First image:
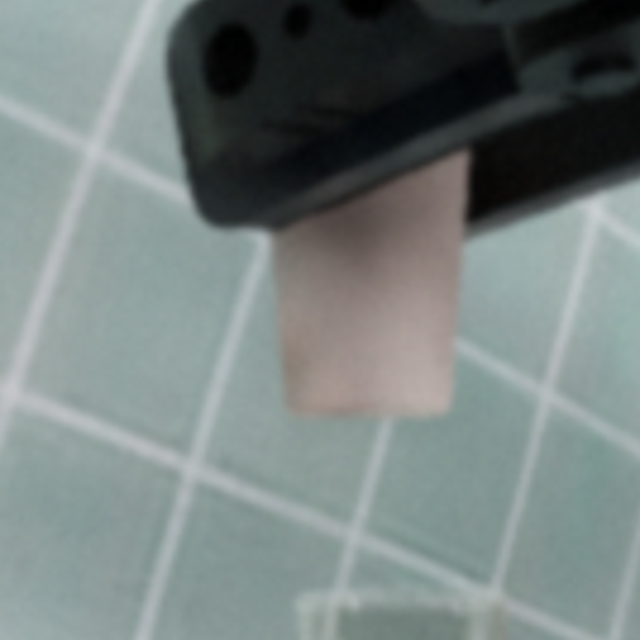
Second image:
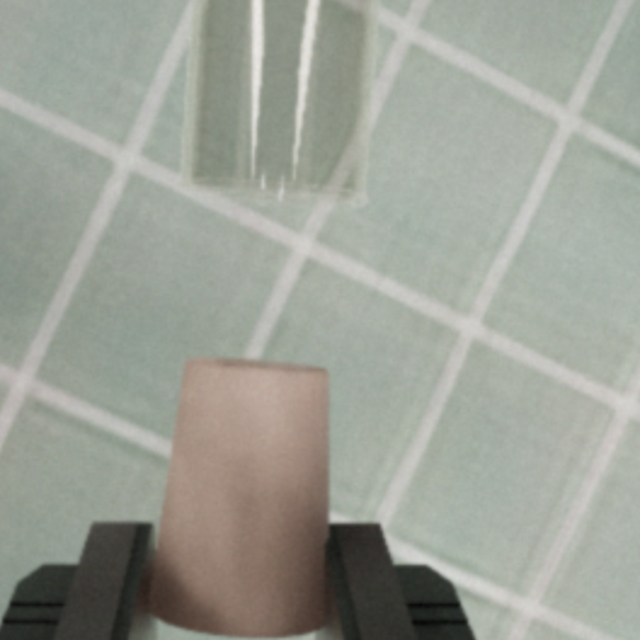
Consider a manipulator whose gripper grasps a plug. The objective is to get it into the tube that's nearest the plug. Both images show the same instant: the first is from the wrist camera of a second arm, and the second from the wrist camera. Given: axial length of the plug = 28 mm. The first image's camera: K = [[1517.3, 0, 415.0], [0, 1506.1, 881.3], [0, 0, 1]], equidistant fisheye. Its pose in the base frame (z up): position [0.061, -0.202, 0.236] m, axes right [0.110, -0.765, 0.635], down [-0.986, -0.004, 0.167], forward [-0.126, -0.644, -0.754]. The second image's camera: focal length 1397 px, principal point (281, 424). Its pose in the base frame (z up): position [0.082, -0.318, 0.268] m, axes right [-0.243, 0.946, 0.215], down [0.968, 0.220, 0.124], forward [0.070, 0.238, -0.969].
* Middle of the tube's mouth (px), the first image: (401, 592)
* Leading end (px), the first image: (368, 414)
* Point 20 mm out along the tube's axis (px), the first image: (396, 379)
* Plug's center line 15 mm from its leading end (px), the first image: (366, 259)
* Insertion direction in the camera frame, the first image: [0.02, 0.97, 0.24]
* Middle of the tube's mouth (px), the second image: (271, 200)
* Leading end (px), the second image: (257, 363)
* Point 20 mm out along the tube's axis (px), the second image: (258, 394)
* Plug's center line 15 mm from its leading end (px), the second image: (247, 502)
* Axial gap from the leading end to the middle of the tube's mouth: 17.0 mm
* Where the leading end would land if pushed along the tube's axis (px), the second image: (268, 202)
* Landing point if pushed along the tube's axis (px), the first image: (372, 592)

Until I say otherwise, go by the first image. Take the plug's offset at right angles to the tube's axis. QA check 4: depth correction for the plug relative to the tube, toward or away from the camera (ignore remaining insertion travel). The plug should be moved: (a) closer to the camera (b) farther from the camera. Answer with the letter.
a

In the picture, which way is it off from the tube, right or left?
left

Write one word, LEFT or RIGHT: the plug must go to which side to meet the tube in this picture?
RIGHT
